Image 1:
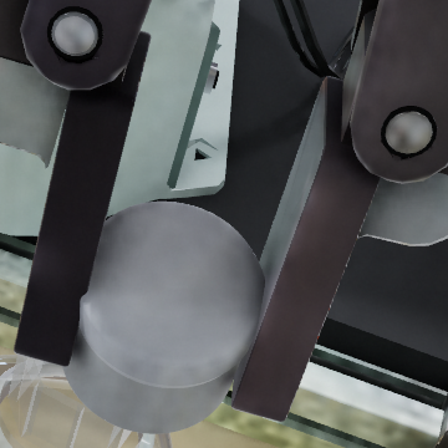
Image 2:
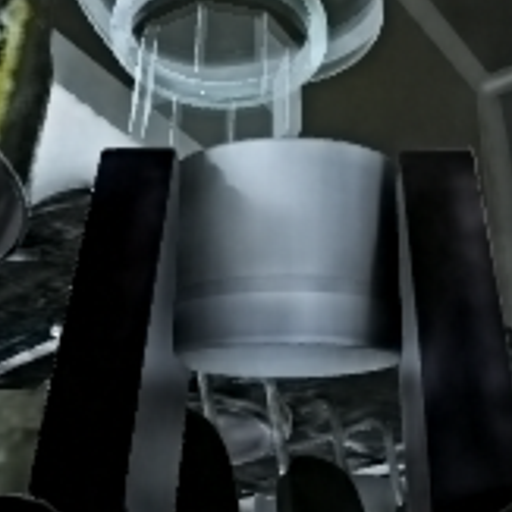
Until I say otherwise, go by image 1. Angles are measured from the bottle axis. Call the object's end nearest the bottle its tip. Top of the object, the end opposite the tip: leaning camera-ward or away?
Camera-ward
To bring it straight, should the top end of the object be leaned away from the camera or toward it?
Lean it 14.6 degrees away from the camera.
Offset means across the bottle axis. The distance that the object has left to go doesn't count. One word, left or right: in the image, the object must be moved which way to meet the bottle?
left
